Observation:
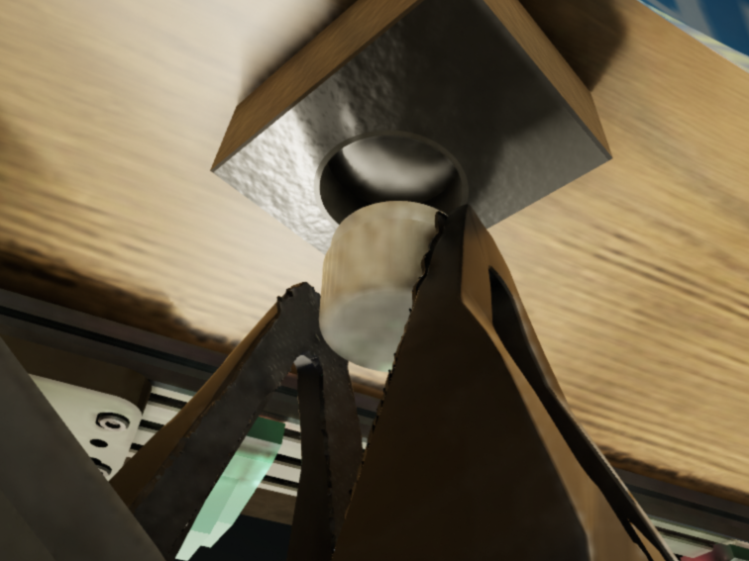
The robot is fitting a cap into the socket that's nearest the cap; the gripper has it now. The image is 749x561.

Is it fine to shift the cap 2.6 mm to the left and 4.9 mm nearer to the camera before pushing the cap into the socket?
Yes. It's already straight, so go ahead.
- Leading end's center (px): (399, 250)
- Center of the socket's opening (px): (390, 193)
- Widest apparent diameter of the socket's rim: 143 px
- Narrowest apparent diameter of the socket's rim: 107 px
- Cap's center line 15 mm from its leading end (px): (397, 306)
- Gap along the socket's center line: 12.5 mm
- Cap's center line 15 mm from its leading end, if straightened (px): (396, 306)
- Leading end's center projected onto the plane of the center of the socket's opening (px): (401, 210)
